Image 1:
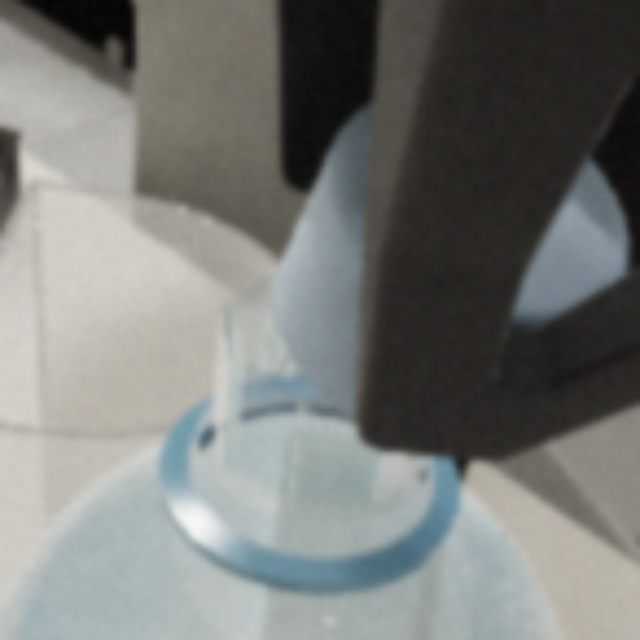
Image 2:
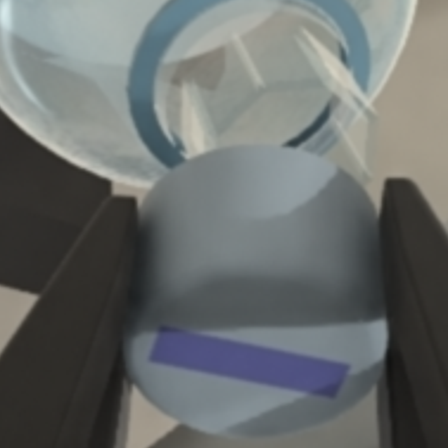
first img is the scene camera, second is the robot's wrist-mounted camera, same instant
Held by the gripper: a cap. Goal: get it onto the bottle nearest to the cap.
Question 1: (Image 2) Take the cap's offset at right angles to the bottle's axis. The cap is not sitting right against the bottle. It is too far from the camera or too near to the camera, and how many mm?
Too far from the camera, by 5 mm.

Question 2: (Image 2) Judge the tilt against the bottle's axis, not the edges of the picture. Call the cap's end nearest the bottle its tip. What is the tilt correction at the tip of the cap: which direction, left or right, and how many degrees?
Left, 17°

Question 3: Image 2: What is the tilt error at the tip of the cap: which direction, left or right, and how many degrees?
Right, 17°

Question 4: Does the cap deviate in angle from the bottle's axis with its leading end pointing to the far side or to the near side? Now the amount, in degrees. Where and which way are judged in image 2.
1 degree to the near side

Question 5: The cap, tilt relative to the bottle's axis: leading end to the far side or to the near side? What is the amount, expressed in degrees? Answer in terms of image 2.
1 degree to the near side

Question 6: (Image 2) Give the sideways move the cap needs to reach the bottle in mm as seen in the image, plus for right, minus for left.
+8 mm
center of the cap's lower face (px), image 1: (419, 324)
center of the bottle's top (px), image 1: (331, 334)
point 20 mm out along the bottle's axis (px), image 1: (356, 155)
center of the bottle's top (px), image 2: (292, 158)
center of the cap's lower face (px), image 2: (257, 239)
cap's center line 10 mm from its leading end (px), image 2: (256, 305)
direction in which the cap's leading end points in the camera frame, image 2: [-0.03, -0.55, 0.84]
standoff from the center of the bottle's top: 5 mm
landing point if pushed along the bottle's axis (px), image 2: (247, 213)
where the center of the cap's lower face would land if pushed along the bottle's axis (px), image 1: (410, 367)
